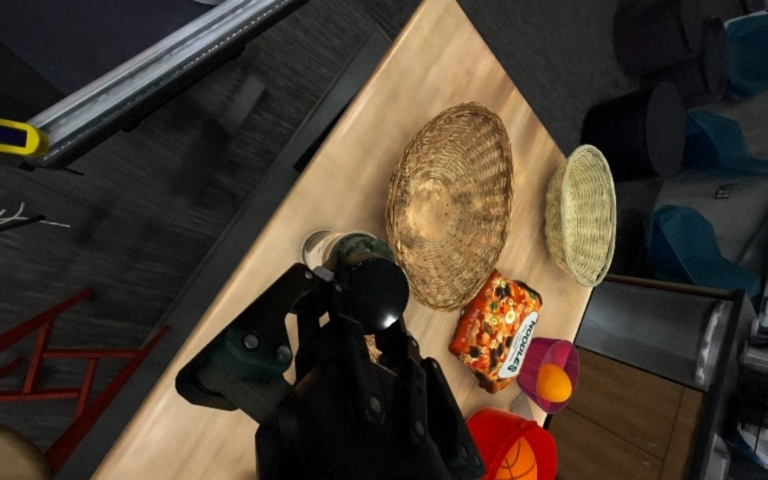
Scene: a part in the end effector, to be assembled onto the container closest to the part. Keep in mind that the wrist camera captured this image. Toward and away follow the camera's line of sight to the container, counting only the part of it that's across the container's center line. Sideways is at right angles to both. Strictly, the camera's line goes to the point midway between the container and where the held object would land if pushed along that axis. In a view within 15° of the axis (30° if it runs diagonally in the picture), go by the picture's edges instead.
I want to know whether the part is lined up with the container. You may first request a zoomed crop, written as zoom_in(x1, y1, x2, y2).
zoom_in(290, 190, 470, 370)
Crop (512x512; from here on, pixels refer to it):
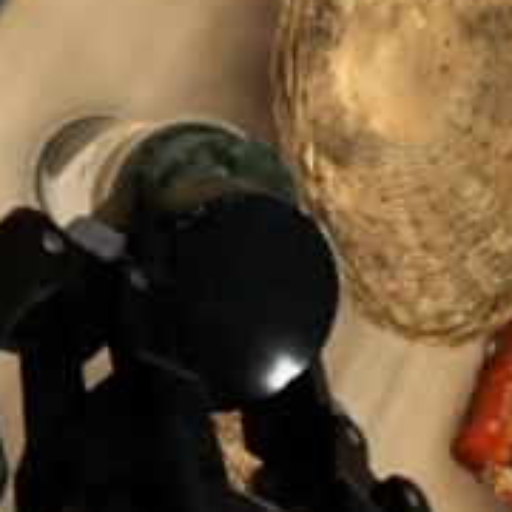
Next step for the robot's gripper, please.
Swing the part's tail end 9 degrees up in the image and 2 degrees away from the camera, pivoting on its leading end. Move the part 14 mm up in the image and 1 mm away from the camera. Then slide it straight on.
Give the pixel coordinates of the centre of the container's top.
(227, 219)
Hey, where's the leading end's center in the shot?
(210, 277)
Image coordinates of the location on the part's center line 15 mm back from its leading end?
(231, 299)
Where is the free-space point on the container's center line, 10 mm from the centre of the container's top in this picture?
(244, 224)
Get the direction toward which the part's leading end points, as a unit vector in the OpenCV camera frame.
[-0.38, -0.17, 0.91]
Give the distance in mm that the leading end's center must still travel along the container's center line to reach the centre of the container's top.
5 mm
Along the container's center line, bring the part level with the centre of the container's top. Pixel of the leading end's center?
(201, 273)
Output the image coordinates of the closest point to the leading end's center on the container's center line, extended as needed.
(236, 222)
